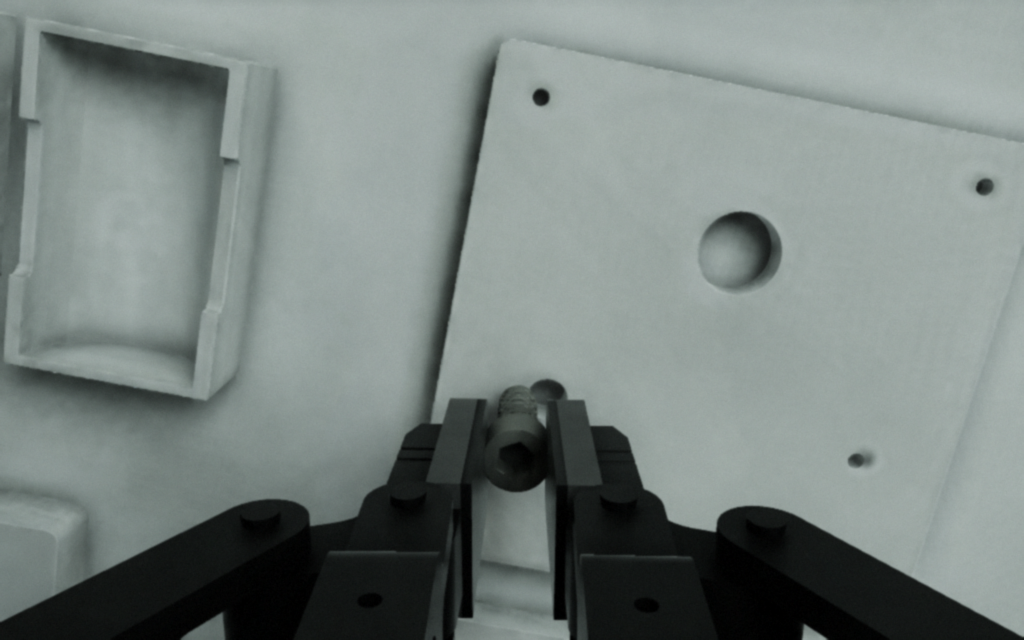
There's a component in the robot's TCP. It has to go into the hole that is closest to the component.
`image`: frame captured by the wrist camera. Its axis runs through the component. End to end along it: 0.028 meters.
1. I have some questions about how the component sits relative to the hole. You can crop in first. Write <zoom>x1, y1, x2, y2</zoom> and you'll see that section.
<zoom>420, 330, 600, 510</zoom>
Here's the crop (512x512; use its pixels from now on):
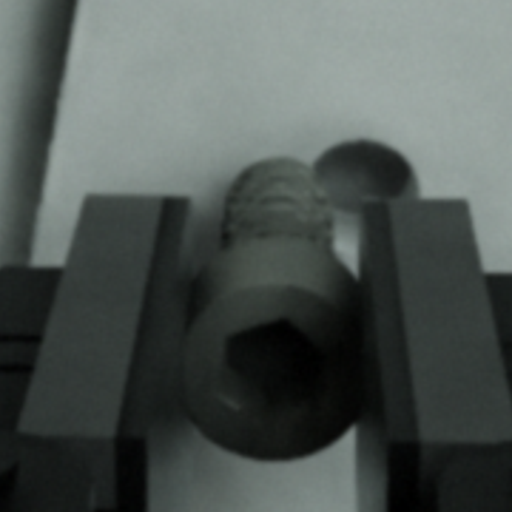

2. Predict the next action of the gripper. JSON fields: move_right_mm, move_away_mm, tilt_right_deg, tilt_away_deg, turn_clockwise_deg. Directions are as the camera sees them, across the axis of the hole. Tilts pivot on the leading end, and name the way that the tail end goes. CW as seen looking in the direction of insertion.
{"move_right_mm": 6.0, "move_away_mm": 0.6, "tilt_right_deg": 1, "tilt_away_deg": -3, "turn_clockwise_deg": 0}

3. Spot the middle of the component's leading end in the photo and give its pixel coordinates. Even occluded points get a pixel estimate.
(279, 208)

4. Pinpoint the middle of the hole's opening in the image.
(360, 197)

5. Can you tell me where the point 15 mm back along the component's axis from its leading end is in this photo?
(276, 291)

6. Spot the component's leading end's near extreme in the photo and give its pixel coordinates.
(276, 156)

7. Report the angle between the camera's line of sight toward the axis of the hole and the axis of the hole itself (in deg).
18

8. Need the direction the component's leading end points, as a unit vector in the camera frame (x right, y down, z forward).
[0.02, -0.28, 0.96]

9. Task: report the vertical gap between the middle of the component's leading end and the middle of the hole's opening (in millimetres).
3.2

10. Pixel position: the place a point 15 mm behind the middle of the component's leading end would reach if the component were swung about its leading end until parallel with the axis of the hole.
(279, 280)

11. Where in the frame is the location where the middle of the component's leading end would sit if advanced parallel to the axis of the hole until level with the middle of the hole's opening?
(279, 194)

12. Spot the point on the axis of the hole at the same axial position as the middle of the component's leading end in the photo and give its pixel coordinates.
(361, 211)

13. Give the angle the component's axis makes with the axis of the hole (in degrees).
3
